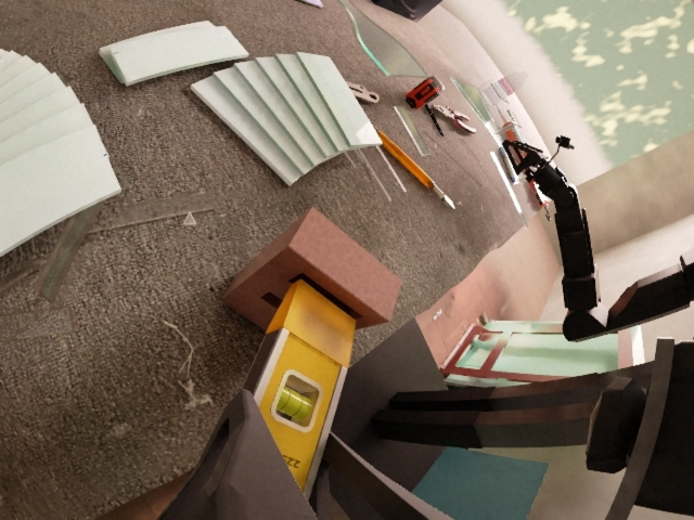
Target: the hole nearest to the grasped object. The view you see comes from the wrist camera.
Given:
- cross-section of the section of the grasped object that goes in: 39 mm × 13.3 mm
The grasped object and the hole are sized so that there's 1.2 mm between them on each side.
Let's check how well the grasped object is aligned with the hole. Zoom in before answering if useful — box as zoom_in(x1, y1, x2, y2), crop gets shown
zoom_in(180, 200, 430, 450)
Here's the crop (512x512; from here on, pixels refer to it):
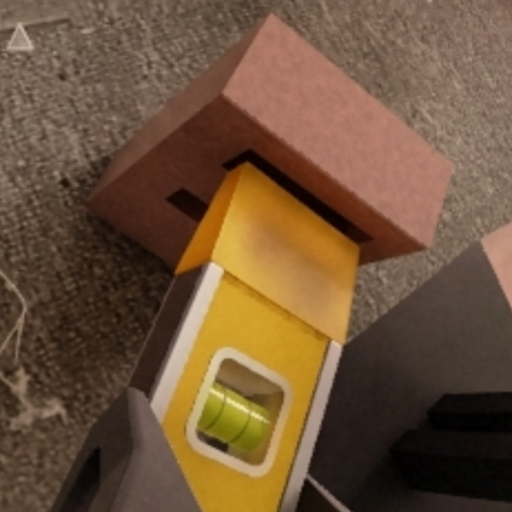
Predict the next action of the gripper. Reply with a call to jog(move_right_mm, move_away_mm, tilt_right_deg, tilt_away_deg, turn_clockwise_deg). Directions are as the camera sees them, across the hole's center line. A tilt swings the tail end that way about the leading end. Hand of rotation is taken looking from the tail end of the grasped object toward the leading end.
jog(-0.3, 1.6, -3, 7, -3)
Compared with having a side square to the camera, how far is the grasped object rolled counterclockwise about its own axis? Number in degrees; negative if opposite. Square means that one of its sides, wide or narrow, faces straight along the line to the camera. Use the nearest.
-28
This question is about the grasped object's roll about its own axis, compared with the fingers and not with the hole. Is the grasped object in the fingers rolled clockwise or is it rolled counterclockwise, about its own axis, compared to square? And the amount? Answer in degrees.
0°
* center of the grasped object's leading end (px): (296, 210)
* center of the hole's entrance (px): (298, 203)
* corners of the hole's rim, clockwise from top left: (220, 165), (249, 148), (375, 239), (339, 249)
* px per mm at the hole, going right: 3.9
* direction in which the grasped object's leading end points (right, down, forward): [0.25, -0.70, 0.67]
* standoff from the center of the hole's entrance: 3 mm
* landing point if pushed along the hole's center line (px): (300, 201)
